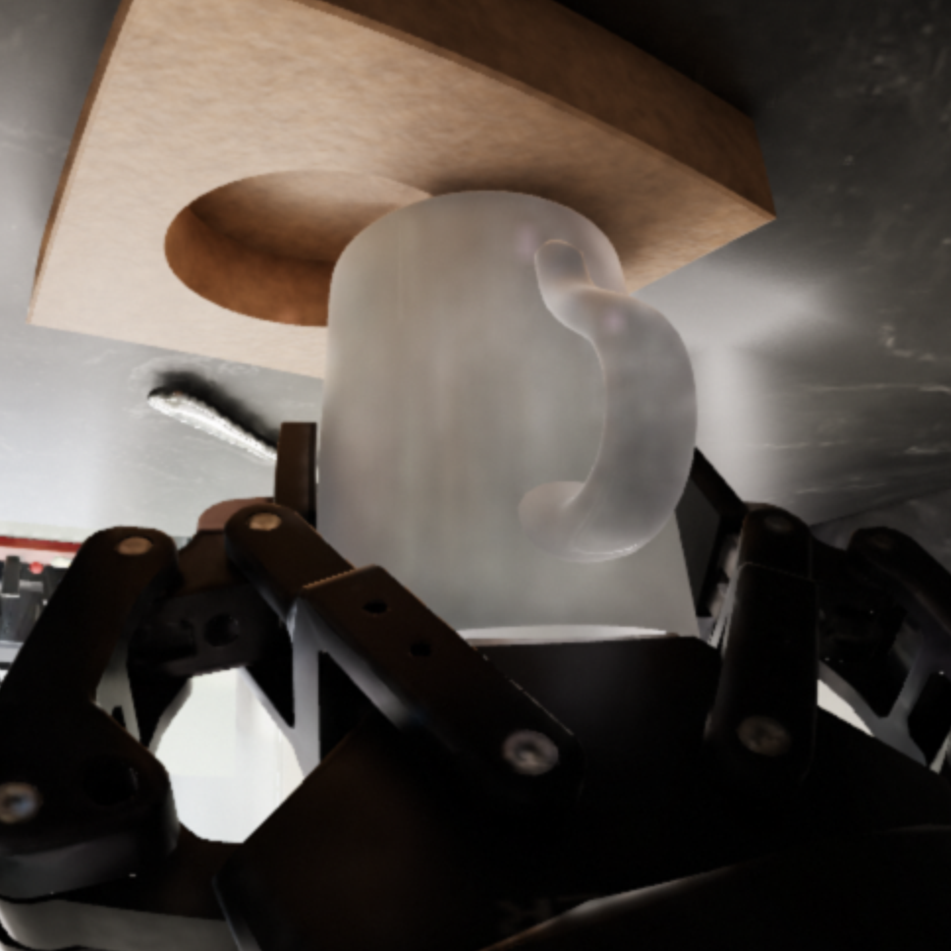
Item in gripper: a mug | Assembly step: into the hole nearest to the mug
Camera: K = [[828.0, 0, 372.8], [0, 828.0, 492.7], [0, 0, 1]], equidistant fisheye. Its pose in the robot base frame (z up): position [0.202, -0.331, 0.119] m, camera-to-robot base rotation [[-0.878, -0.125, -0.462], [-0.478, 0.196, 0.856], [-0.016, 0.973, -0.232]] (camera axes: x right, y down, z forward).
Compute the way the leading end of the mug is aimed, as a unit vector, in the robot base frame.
[-0.05, 0.14, -0.99]
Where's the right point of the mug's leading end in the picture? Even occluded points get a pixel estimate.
(613, 284)
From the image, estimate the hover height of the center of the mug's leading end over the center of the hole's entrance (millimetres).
4.5
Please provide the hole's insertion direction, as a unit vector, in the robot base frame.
[0.00, 0.00, -1.00]
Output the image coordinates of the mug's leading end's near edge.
(488, 185)
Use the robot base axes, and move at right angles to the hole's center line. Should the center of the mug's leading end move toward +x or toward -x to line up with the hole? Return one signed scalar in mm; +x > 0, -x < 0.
30.1
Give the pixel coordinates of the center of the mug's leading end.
(475, 282)
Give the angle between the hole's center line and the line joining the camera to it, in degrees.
61
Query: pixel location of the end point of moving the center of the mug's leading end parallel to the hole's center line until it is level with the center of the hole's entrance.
(475, 264)
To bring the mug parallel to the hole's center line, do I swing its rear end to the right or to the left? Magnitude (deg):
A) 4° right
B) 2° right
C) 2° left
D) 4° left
C
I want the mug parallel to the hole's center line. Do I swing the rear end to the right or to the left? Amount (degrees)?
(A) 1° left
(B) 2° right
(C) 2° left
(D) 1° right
C
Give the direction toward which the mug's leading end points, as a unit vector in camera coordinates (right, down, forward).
[-0.01, -0.93, 0.37]
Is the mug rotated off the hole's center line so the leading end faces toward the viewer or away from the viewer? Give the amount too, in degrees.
8° away
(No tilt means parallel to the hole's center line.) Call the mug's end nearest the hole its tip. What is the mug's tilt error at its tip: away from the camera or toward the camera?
The tip is off by 8° away from the camera.
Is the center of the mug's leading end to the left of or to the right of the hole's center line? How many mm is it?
34.2 mm right
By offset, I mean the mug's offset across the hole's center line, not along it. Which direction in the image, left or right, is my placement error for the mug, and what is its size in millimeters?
Right, 34.2 mm
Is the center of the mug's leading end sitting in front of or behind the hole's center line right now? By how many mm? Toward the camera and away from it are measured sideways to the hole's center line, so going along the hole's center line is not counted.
1.0 mm behind
